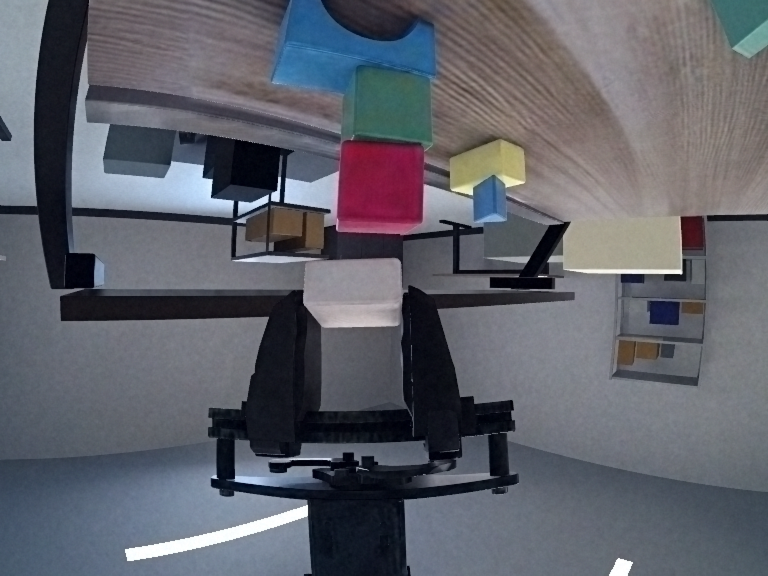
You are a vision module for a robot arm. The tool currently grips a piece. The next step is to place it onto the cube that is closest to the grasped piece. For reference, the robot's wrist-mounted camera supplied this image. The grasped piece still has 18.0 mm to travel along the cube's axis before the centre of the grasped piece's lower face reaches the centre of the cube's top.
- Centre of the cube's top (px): (375, 228)
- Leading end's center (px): (356, 275)
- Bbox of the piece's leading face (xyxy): [304, 256, 400, 290]
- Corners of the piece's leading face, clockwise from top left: (304, 259), (400, 256), (400, 288), (322, 290)
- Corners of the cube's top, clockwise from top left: (336, 220), (424, 223), (406, 235), (335, 232)
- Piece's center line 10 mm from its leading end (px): (356, 302)
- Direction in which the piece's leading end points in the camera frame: [-0.02, -0.94, 0.34]
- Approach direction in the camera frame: [0.02, -1.00, -0.01]
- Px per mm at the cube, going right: 2.7
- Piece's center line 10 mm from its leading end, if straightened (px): (356, 303)
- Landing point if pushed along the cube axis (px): (357, 224)
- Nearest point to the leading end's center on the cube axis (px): (374, 276)
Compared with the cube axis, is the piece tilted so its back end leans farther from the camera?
No
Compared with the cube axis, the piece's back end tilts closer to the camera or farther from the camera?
Closer
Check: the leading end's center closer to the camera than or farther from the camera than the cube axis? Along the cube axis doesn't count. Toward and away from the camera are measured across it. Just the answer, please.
Closer
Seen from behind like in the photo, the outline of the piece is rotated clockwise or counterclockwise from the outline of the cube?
counterclockwise
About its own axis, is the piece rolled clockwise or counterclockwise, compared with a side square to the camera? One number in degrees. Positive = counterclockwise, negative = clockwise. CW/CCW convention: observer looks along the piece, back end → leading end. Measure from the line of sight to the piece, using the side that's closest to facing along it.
+6
